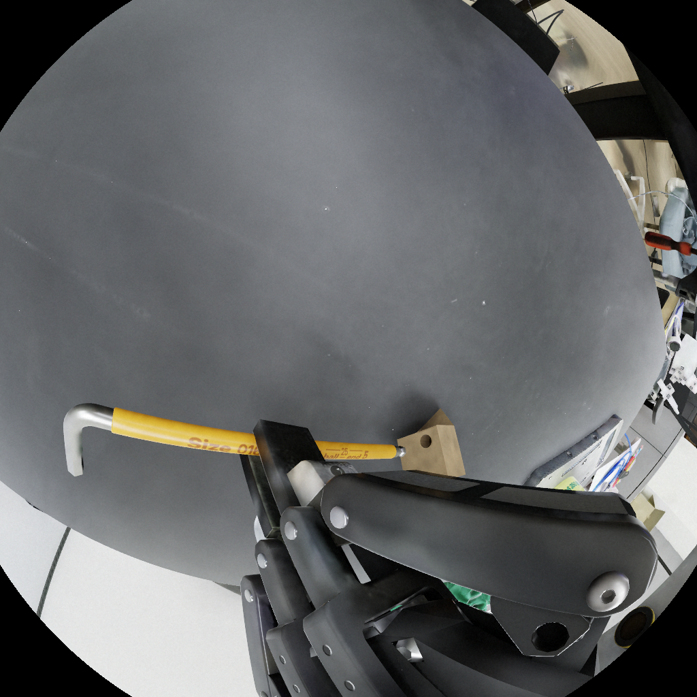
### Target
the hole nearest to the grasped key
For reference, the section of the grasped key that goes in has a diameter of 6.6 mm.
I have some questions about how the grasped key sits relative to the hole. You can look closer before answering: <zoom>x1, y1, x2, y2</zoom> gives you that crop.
<zoom>380, 400, 480, 500</zoom>
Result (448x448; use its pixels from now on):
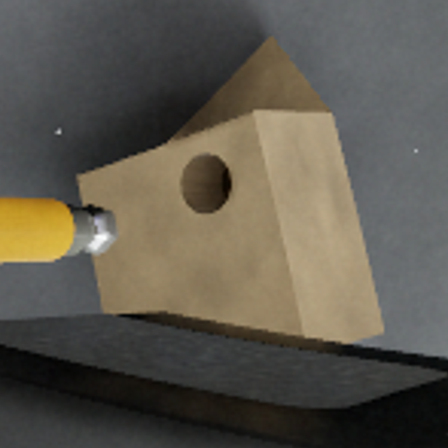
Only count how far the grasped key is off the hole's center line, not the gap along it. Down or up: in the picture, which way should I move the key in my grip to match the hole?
up
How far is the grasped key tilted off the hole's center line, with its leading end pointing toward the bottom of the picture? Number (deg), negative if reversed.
+1.6
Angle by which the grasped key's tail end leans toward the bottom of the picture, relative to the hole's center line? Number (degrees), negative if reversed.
-1.6
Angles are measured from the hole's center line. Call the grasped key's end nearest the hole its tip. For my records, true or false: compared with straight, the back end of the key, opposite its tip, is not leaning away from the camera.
True
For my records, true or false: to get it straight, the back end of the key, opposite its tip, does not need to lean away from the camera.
False
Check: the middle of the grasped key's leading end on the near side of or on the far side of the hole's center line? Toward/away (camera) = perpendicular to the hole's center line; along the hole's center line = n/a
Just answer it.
Near side
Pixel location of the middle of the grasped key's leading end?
(102, 229)
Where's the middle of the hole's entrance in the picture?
(205, 183)
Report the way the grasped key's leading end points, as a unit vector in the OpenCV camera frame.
[0.70, 0.27, 0.66]
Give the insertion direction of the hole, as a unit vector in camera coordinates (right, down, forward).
[0.76, 0.23, 0.61]
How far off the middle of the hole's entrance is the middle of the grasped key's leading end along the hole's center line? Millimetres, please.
31.1 mm
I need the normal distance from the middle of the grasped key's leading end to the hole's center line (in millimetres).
7.4
